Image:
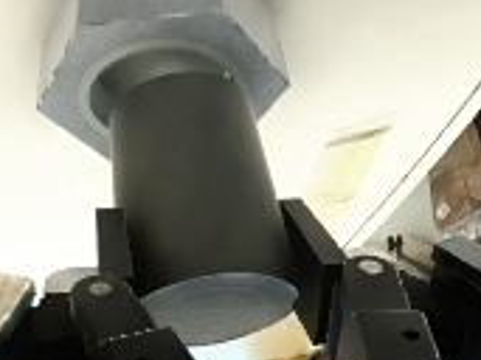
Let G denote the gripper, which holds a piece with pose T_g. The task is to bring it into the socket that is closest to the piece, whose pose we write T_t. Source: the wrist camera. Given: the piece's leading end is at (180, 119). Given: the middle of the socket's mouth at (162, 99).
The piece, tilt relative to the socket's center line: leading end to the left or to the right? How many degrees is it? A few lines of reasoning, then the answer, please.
Leading end at (180, 119)
50 mm back along its center line: (205, 271)
If it were straight, that would be at (190, 276)
The difference has a component of 14.8 px to the right
At about 3.98 px/mm, that's 14.8 / 3.98 = 3.7 mm
Its tail end leans asin(3.7 / 50) = 4° that way, so its leading end points to the left
Answer: Left, 4°
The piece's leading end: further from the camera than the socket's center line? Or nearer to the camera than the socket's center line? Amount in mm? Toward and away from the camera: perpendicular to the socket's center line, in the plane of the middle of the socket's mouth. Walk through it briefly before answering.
Leading end at (180, 119), socket at (162, 99)
Gap along the axis ≈ 6.8 mm
Pushed straight in, it lands at (178, 101)
Its miss has a component of 3.6 px further from the camera
Scale that way ≈ 2.1 px/mm
Offset = 3.6 / 2.1 = 1.7 mm
Answer: Further, 1.7 mm
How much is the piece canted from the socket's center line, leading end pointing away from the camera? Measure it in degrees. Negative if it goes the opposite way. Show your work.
Leading end at (180, 119)
50 mm back along its center line: (205, 271)
If it were straight, that would be at (190, 276)
The difference has a component of 3.2 px nearer to the camera
At about 1.6 px/mm, that's 3.2 / 1.6 = 2.0 mm
Its tail end leans asin(2.0 / 50) = 2° that way, so its leading end points further from the camera
Answer: +2
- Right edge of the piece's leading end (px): (250, 110)
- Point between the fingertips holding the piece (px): (197, 230)
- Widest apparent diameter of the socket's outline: 147 px
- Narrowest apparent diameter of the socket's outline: 94 px
